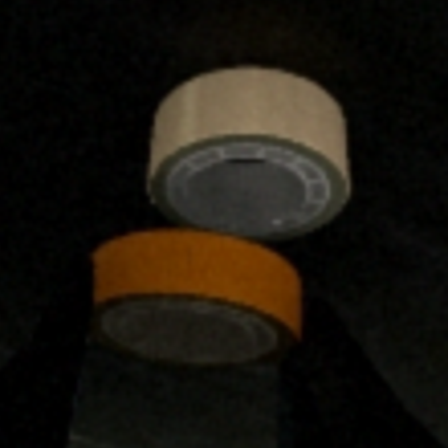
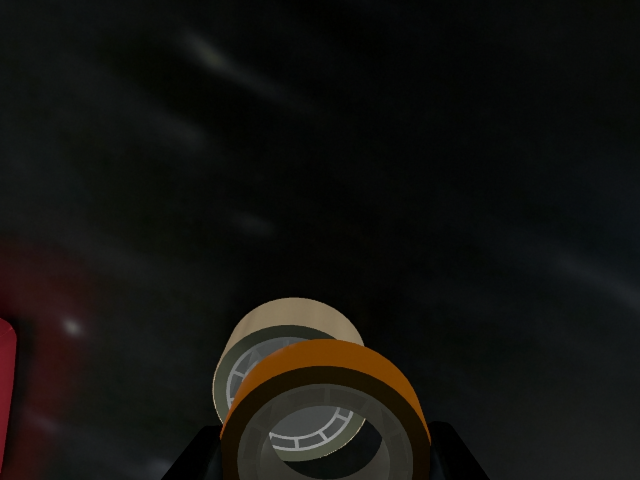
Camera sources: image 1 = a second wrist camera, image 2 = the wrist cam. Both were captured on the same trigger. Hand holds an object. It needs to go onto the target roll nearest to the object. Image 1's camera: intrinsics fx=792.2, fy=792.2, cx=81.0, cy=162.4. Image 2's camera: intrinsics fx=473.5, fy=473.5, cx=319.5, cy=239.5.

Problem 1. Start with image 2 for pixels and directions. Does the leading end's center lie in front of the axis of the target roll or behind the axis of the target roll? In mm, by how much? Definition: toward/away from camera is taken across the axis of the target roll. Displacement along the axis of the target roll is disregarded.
6 mm in front
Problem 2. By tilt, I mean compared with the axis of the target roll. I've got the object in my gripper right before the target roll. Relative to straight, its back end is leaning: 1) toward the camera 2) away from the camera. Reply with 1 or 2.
1
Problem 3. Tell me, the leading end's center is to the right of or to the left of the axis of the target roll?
Right
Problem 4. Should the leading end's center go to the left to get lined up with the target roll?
Yes
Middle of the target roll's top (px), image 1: (245, 192)
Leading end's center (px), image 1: (192, 276)
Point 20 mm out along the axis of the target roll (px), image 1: (244, 275)
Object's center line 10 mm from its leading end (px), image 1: (188, 323)
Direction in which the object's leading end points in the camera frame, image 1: [0.14, -0.85, 0.51]
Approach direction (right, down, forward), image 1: [0.13, -0.81, 0.58]
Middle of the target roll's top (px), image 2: (291, 396)
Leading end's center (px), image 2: (325, 428)
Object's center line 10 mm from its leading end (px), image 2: (325, 457)
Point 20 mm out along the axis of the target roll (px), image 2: (283, 448)
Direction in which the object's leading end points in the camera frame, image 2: [0.03, -0.19, 0.98]
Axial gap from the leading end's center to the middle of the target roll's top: 20 mm
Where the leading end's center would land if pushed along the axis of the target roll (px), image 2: (327, 379)
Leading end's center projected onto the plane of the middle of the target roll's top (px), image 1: (196, 197)
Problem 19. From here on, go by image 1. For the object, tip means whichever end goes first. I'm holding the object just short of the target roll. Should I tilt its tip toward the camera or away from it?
Away from the camera.
